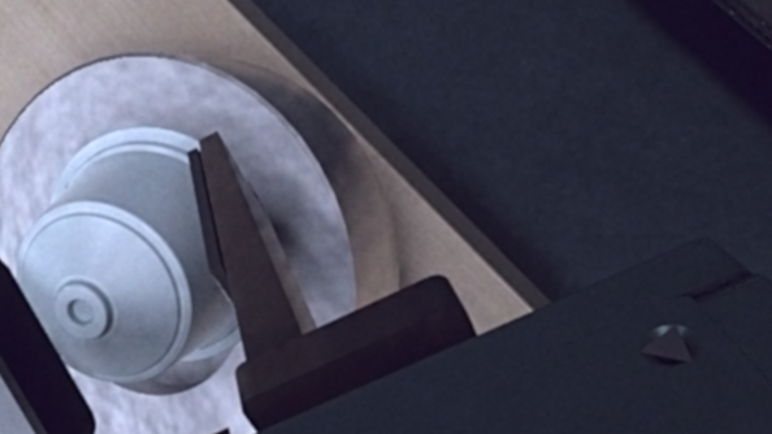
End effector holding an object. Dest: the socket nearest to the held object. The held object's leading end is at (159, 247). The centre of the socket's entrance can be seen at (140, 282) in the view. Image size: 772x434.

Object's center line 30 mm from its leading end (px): (95, 299)
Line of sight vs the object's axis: 32 deg
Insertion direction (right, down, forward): [0.48, -0.18, 0.86]
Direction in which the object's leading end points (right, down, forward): [0.36, -0.36, 0.86]
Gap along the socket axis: 20.4 mm
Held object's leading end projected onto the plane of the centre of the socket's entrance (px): (204, 234)
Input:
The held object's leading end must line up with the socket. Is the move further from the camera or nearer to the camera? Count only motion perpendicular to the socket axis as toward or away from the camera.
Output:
Further
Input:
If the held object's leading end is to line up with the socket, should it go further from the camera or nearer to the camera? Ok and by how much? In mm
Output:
Further, 22.3 mm
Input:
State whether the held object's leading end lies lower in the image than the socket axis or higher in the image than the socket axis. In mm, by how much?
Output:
Higher, 6.6 mm
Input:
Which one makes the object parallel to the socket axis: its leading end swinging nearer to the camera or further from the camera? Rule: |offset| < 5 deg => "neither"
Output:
neither
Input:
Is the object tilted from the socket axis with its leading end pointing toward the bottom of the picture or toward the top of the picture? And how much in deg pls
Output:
Up, 12 deg
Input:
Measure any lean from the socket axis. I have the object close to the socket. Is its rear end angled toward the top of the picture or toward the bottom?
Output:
Bottom
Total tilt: 13 deg
